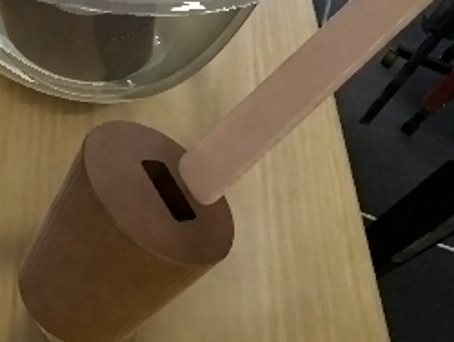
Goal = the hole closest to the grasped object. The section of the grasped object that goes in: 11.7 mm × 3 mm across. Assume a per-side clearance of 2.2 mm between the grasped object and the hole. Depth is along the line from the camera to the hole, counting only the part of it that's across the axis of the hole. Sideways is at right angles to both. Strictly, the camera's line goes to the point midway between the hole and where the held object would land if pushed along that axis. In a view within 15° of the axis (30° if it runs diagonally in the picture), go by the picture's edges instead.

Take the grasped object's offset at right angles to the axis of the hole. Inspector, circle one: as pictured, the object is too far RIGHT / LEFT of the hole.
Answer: Right

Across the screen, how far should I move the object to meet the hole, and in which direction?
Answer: 3.0 mm to the left

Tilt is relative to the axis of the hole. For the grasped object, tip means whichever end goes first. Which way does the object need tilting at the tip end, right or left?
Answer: Right

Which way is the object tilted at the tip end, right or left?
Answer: Left

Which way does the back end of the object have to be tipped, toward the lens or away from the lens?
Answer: Toward the lens
